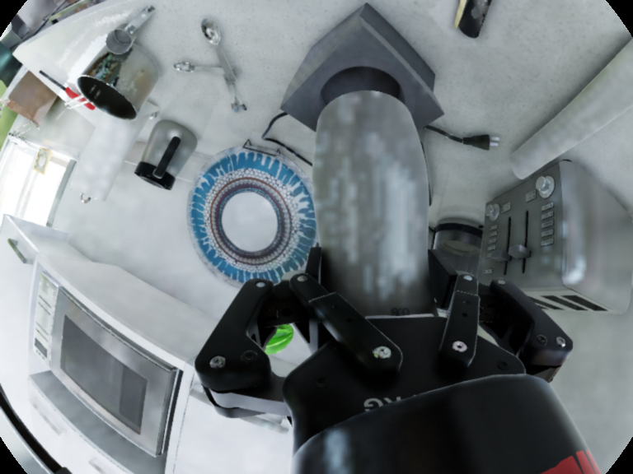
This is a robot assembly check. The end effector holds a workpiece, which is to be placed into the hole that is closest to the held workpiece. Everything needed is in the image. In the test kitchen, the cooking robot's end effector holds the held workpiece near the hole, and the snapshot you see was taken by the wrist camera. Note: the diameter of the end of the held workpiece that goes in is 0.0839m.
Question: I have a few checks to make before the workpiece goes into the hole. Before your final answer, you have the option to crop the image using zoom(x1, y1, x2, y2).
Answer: zoom(200, 40, 560, 400)
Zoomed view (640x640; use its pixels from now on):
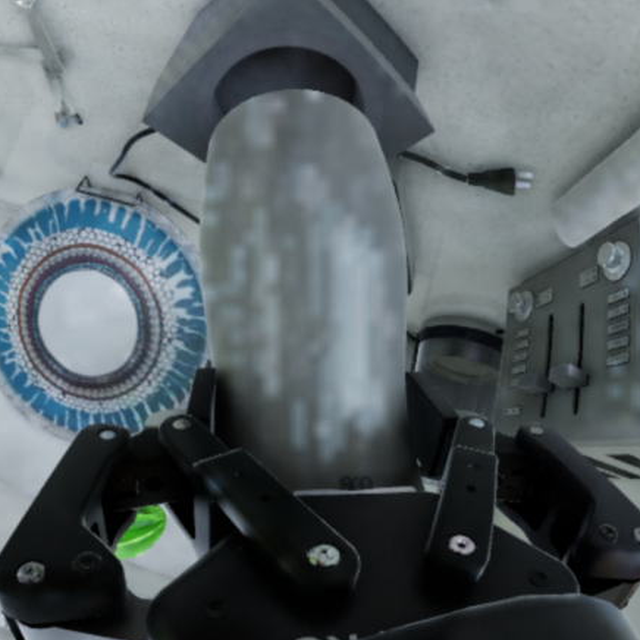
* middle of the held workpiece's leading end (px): (293, 150)
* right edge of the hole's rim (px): (365, 110)
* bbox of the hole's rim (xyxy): [211, 46, 364, 174]
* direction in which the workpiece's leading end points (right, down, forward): [0.03, -0.94, 0.33]
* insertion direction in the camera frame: [0.07, -0.86, 0.50]
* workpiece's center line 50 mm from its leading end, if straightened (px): (300, 221)
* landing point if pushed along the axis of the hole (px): (288, 106)
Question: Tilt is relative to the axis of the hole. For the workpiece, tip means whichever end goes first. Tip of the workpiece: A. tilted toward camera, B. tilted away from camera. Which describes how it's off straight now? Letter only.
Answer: A
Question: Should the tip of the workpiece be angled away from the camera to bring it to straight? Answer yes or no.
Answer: yes
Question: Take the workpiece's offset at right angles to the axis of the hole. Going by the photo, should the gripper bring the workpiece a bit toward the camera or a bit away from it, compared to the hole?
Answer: A bit away from the camera, 6.1 mm.
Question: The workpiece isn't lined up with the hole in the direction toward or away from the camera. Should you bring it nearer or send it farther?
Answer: Farther
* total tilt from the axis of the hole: 11.0°
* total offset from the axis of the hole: 6.1 mm
